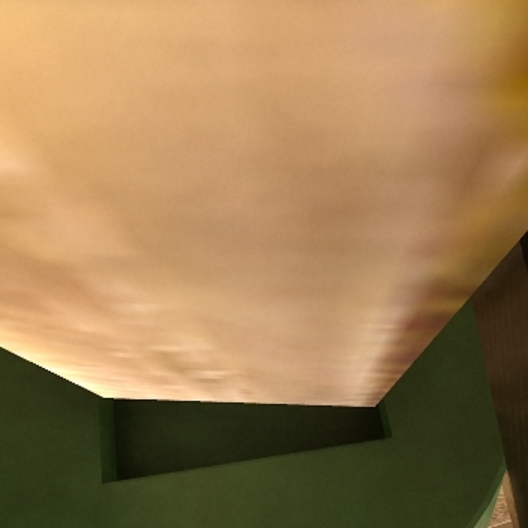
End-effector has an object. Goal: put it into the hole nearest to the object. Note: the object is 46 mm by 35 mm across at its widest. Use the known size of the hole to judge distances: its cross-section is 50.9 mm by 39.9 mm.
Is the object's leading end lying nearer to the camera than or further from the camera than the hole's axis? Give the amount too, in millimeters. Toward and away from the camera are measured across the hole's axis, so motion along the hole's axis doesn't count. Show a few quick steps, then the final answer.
Leading end at (242, 301), hole at (233, 360)
Gap along the axis ≈ 13.8 mm
Pushed straight in, it lands at (251, 340)
Its miss has a component of 14.9 px further from the camera
Scale that way ≈ 4.7 px/mm
Offset = 14.9 / 4.7 = 3.2 mm
Final answer: further, 3.2 mm

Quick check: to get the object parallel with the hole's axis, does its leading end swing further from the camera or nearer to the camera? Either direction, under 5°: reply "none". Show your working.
Leading end at (242, 301)
50 mm back along its center line: (217, 217)
If it were straight, that would be at (194, 93)
The difference has a component of 107.9 px nearer to the camera
At about 6.08 px/mm, that's 107.9 / 6.08 = 17.7 mm
Its rear end leans asin(17.7 / 50) = 21° that way, so its leading end points further from the camera
Final answer: nearer

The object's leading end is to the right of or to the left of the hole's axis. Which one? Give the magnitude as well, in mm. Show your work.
Leading end at (242, 301), hole at (233, 360)
Gap along the axis ≈ 13.8 mm
Pushed straight in, it lands at (251, 340)
Its miss has a component of 22.4 px to the right
Scale that way ≈ 5.42 px/mm
Offset = 22.4 / 5.42 = 4.1 mm
Final answer: right, 4.1 mm

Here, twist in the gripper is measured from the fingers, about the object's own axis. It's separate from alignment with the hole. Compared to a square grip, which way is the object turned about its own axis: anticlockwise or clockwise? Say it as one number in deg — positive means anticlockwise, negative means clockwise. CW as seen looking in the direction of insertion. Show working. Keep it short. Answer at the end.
Across its leading end, its midline runs from (110, 297) to (376, 304)
Square in the fingers, that would run from (111, 320) to (374, 281)
So it's rolled about 10° clockwise
Final answer: -10

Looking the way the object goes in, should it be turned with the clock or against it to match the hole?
Against it

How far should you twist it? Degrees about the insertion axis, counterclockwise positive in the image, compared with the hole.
+11
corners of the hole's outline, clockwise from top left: (93, 293), (350, 250), (392, 437), (101, 483)
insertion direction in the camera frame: [0.13, 0.51, 0.85]
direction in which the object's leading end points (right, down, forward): [0.07, 0.18, 0.98]
